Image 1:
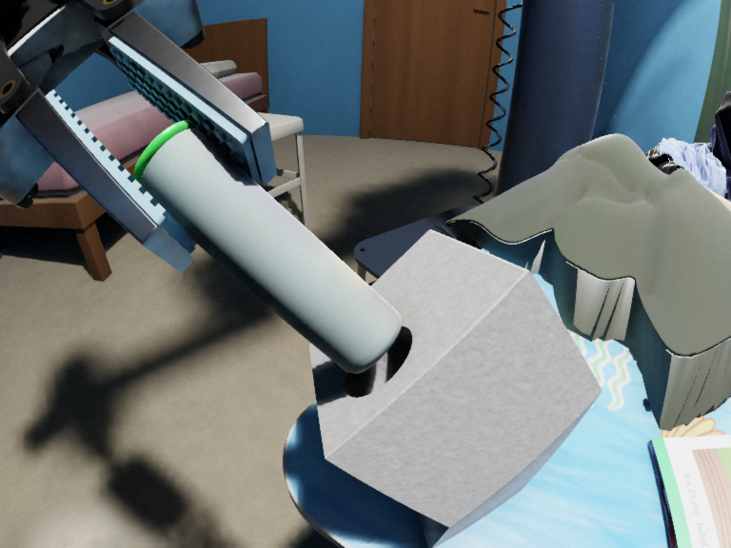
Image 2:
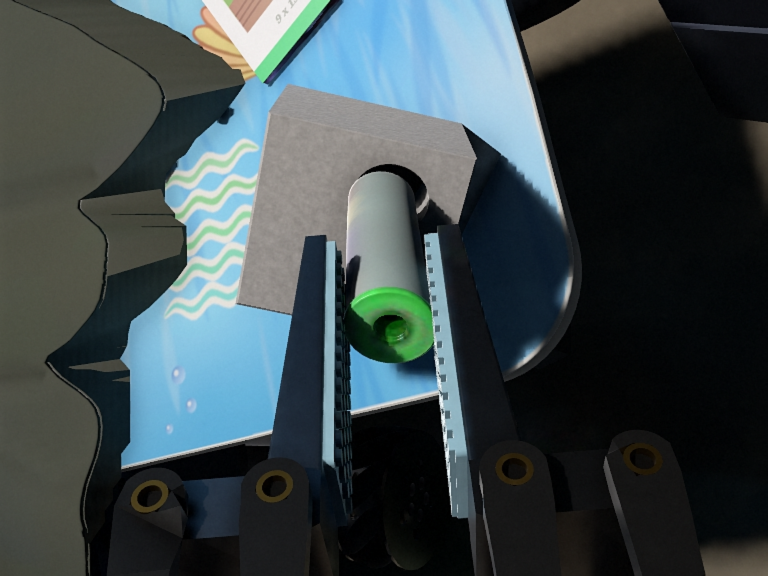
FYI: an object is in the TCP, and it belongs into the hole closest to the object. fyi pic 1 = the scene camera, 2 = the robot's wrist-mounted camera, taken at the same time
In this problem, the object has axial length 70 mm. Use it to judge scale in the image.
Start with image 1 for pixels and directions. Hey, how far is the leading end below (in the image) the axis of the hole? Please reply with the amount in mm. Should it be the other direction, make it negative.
-2.7

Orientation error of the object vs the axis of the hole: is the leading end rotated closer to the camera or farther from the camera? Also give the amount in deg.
Closer, 8°

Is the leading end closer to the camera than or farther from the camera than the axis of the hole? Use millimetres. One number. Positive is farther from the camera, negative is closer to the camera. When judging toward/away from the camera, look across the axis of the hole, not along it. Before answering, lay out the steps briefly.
Image 1: leading end at [376, 346], hole at [376, 360]
Image 2: leading end at [381, 197], hole at [390, 199]
Let g be the gap along the axis, d the offset away from image 1's camera, and s the offset downward in image 1
s ≈ -2.7 mm
In image 1 it looks 2.5 mm out along the axis: 0.88 g + 0.48 d + 0.01 s = 2.5
In image 2 it looks -0.5 mm out along the axis: 0.28 g + 0.96 d + 0.06 s = -0.5
Solving: g = 3.6 mm, d = -1.4 mm
Answer: -1.4
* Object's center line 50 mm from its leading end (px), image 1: [220, 205]
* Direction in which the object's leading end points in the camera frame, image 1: [0.72, 0.67, 0.18]
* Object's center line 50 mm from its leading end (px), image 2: [385, 286]
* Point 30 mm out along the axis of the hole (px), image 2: [391, 232]
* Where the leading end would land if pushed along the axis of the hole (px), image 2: [381, 194]
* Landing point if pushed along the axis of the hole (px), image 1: [386, 354]

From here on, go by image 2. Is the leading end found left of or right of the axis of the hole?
Left

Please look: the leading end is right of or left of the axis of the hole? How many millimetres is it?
Left, 2.6 mm

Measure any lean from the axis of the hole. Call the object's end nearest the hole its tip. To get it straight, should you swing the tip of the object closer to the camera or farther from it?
farther

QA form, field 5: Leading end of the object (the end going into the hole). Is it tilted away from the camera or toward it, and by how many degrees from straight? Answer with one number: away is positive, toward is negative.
-8°
